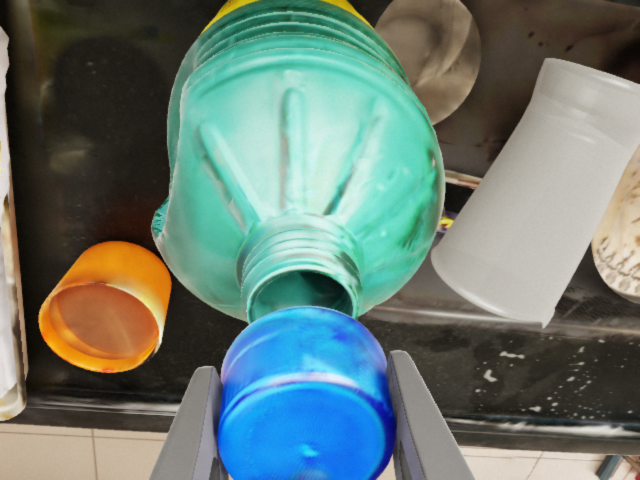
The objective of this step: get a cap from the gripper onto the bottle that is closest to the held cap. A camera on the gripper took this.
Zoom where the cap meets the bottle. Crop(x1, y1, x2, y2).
crop(140, 150, 470, 480)
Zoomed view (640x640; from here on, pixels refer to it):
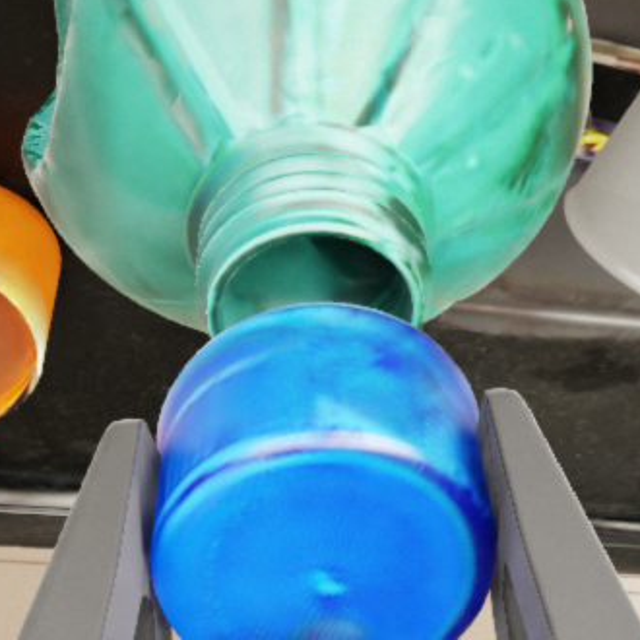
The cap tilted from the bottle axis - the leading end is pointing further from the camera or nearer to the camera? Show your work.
If it were straight, the cap would be seen about 46° from end-on
It's seen about 39° from end-on
Its back end leans 46 - 39 = 7° nearer to the camera, so its leading end points further from the camera
Final answer: Further
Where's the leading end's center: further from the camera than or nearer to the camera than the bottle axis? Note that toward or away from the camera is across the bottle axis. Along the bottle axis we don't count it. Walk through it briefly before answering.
Leading end at (319, 433), bottle at (316, 318)
Gap along the axis ≈ 17.3 mm
Pushed straight on, it lands at (314, 330)
Its miss has a component of 11.5 px further from the camera
Scale that way ≈ 6.22 px/mm
Offset = 11.5 / 6.22 = 1.8 mm
Final answer: Further
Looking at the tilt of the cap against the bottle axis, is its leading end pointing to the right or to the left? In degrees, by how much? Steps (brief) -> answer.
Leading end at (319, 433)
20 mm back along its center line: (326, 577)
If it were straight, that would be at (328, 594)
The difference has a component of 0.9 px to the left
At about 10.88 px/mm, that's 0.9 / 10.88 = 0.1 mm
Its back end leans asin(0.1 / 20) = 0° that way
Final answer: 0 degrees
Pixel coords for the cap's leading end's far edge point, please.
(326, 551)
